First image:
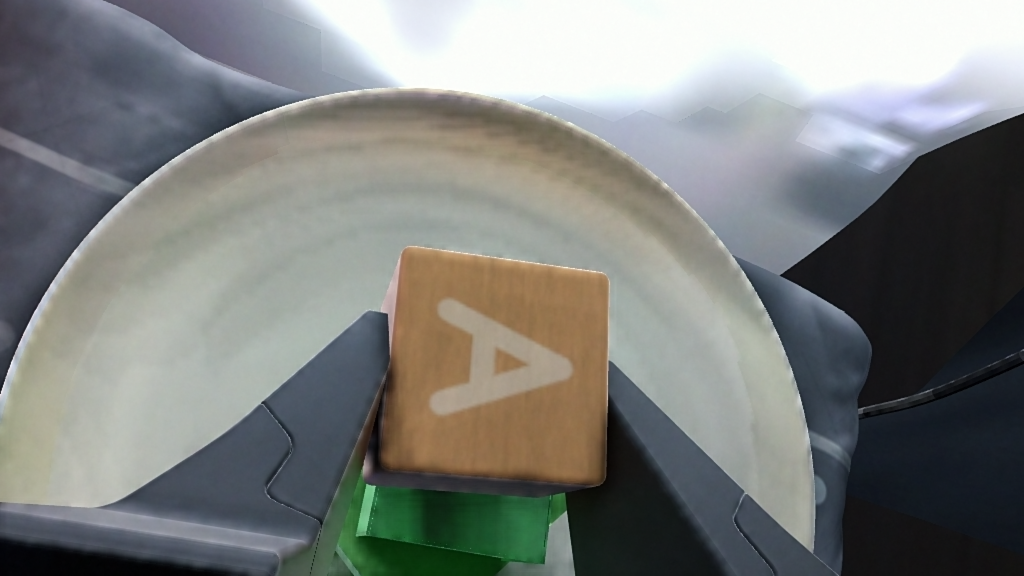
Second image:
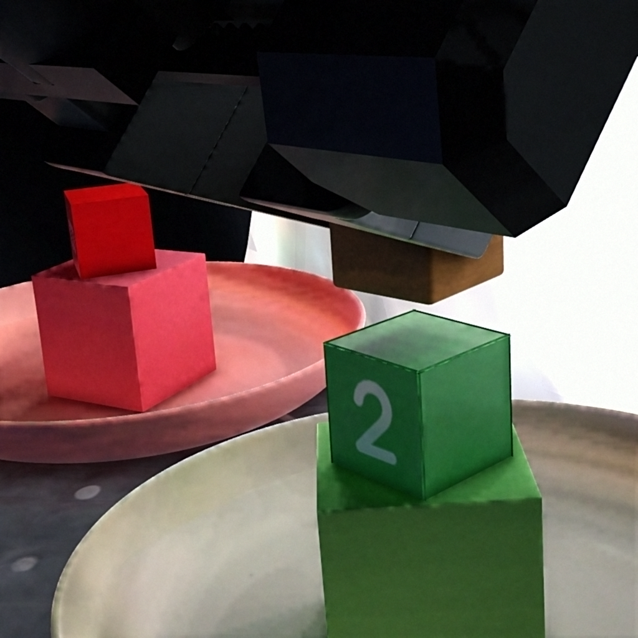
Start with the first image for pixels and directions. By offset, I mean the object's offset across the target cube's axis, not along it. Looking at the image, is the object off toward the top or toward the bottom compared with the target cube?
It's off toward the top of the image.
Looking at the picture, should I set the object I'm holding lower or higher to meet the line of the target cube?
lower
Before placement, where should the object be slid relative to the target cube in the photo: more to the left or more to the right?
It should be slid more to the right.
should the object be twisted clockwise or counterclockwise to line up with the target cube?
clockwise
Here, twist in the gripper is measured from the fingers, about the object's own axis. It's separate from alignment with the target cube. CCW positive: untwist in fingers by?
-5°
